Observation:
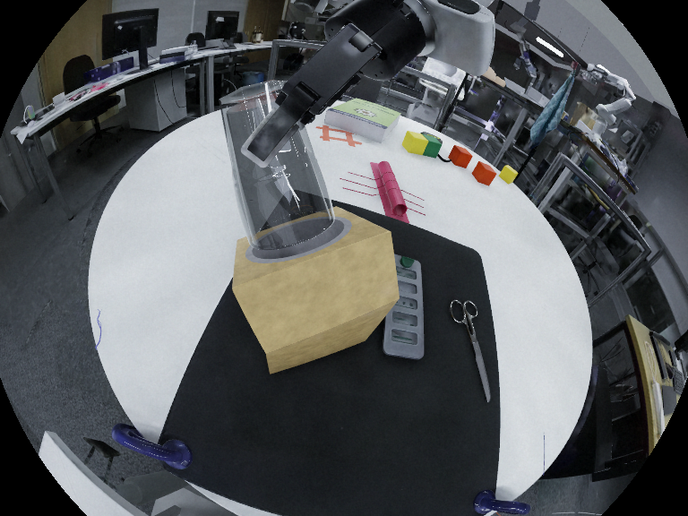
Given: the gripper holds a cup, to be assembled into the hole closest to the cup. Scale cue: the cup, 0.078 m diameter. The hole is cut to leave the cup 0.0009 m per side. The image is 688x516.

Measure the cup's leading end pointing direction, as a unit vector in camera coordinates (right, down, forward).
[0.20, 0.85, 0.49]
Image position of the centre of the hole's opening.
(297, 236)
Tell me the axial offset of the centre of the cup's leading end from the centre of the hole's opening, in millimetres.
4
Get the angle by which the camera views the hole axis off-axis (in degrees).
72
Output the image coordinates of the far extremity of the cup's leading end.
(288, 216)
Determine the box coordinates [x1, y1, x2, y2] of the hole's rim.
[252, 218, 343, 259]
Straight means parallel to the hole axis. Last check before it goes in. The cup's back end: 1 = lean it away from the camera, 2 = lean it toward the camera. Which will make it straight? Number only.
1
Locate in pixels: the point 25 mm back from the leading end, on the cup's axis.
(283, 201)
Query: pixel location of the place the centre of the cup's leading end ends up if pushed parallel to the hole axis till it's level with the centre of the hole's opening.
(292, 232)
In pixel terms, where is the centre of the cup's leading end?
(291, 228)
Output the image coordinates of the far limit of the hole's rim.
(293, 224)
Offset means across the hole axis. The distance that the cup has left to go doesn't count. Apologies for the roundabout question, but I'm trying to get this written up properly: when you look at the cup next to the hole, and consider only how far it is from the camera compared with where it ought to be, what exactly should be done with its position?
Move it closer to the camera
